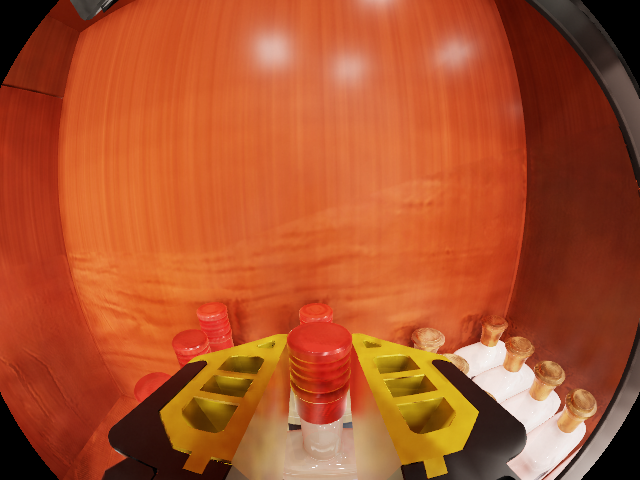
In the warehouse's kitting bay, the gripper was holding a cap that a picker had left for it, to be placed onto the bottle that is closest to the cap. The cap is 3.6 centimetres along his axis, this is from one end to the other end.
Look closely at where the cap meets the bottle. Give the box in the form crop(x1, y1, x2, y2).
crop(220, 300, 390, 470)
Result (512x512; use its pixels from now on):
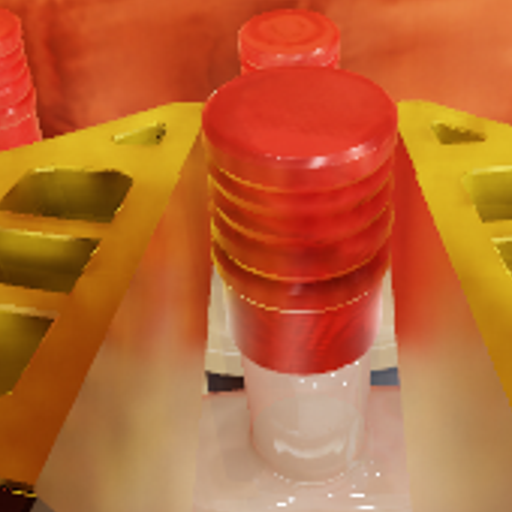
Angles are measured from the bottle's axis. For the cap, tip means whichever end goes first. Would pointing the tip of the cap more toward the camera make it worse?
Yes
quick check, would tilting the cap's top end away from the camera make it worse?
yes
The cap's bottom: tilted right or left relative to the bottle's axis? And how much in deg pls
left, 1 degree
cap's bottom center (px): (303, 322)
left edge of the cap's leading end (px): (227, 322)
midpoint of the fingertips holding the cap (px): (300, 134)
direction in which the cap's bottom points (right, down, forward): [0.02, 0.99, 0.15]
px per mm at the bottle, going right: 7.3
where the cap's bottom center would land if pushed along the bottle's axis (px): (304, 328)
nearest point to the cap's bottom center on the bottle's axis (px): (305, 324)
